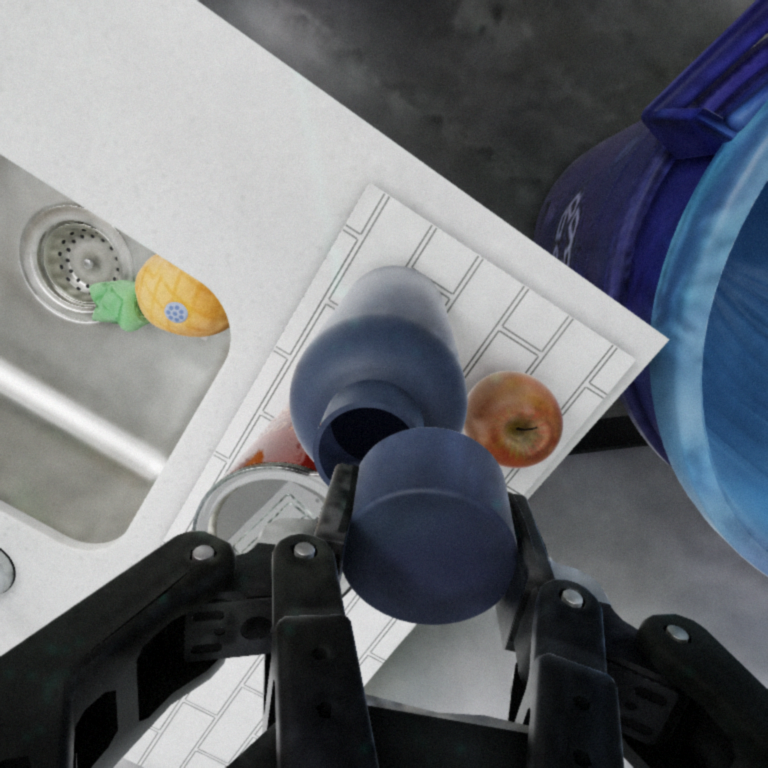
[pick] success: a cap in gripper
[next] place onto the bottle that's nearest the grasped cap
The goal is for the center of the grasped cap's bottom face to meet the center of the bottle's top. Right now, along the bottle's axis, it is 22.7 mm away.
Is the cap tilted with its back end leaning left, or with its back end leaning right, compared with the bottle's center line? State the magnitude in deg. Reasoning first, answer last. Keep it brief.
Leading end at (429, 490)
20 mm back along its center line: (427, 539)
If it were straight, that would be at (431, 532)
The difference has a component of 2.4 px left
At about 4.05 px/mm, that's 2.4 / 4.05 = 0.6 mm
Its back end leans asin(0.6 / 20) = 2° that way, so its leading end points right
Answer: Left, 2°

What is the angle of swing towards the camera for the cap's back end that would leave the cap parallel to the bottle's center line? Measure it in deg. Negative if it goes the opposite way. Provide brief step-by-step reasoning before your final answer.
Leading end at (429, 490)
20 mm back along its center line: (427, 539)
If it were straight, that would be at (431, 532)
The difference has a component of 8.1 px away from the camera
At about 3.46 px/mm, that's 8.1 / 3.46 = 2.3 mm
Its back end leans asin(2.3 / 20) = 7° that way, so its leading end points towards the camera
Answer: 7

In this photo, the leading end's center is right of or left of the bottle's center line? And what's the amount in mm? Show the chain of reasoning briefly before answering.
Leading end at (429, 490), bottle at (368, 454)
Gap along the axis ≈ 22.7 mm
Pushed straight on, it lands at (427, 454)
Its miss has a component of 59.2 px right
Scale that way ≈ 3.11 px/mm
Offset = 59.2 / 3.11 = 19.0 mm
Answer: Right, 19.0 mm

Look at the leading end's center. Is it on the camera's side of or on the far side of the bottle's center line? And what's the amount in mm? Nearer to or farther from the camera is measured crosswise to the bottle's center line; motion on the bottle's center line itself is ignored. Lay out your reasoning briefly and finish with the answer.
Leading end at (429, 490), bottle at (368, 454)
Gap along the axis ≈ 22.7 mm
Pushed straight on, it lands at (427, 454)
Its miss has a component of 4.1 px towards the camera
Scale that way ≈ 2.81 px/mm
Offset = 4.1 / 2.81 = 1.5 mm
Answer: Camera's side, 1.5 mm
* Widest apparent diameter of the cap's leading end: 151 px
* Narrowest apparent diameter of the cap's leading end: 123 px
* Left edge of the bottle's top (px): (312, 449)
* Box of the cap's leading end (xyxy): [355, 425, 505, 548]
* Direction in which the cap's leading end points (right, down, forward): [0.09, -0.43, 0.90]
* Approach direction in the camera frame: [0.06, -0.32, 0.94]
